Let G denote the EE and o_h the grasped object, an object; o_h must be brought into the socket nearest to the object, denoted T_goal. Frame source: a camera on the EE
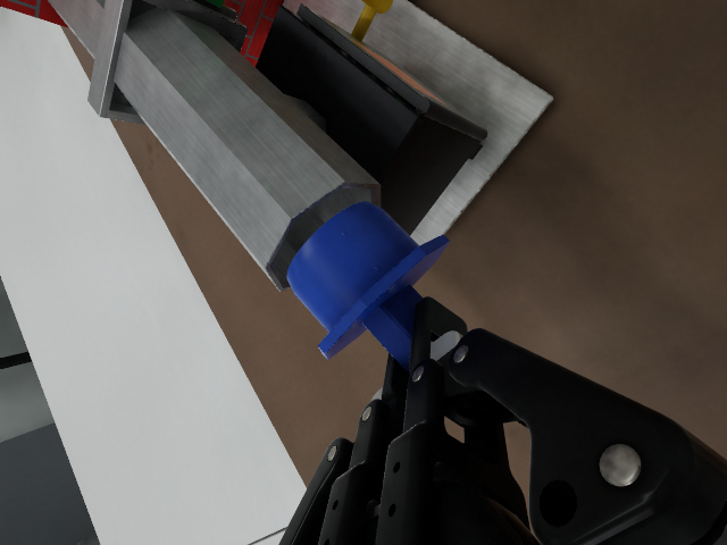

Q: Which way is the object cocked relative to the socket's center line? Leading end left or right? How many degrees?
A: Left, 1°

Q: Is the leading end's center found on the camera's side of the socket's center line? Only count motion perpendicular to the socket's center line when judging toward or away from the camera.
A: Yes

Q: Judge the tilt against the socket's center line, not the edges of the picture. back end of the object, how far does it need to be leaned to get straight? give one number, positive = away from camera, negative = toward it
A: -9°

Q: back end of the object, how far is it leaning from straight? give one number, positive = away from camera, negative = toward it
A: +9°
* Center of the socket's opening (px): [329, 239]
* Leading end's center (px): [331, 243]
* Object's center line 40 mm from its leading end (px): [399, 316]
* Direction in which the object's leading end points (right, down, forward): [-0.68, -0.71, 0.19]
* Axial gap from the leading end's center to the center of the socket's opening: 4.8 mm
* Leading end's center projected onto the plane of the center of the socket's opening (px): [323, 235]
